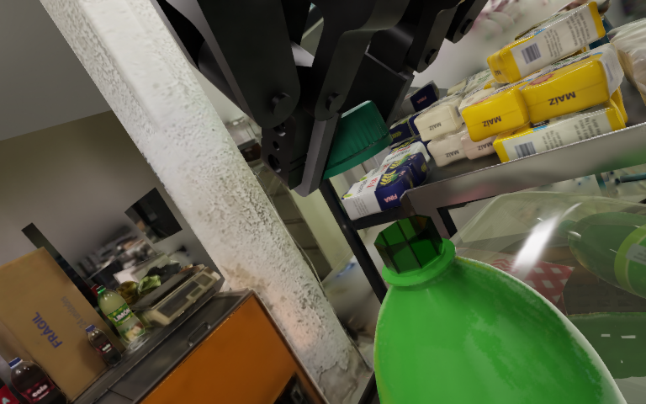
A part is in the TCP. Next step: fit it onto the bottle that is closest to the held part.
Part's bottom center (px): (354, 159)
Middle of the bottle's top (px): (401, 230)
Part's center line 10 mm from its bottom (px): (341, 135)
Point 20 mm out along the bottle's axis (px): (380, 189)
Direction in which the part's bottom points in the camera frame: [0.47, 0.85, 0.21]
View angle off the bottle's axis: 68 degrees
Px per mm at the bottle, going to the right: 2.4
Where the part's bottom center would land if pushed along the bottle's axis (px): (397, 242)
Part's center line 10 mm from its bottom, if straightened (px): (341, 135)

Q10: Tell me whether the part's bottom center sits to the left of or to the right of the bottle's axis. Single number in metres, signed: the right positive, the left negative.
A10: -0.0037

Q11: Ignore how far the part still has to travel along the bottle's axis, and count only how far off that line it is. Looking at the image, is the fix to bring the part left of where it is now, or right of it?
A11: The fix is to bring it right.

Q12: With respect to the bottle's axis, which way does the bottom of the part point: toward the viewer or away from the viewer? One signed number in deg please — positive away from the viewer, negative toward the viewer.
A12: 1

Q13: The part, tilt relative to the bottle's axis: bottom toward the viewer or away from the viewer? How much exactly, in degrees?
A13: Away, 1 degree

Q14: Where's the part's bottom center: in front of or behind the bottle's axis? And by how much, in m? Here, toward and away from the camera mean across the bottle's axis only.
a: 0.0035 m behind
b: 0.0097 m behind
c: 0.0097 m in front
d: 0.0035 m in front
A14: c
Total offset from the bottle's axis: 0.0104 m
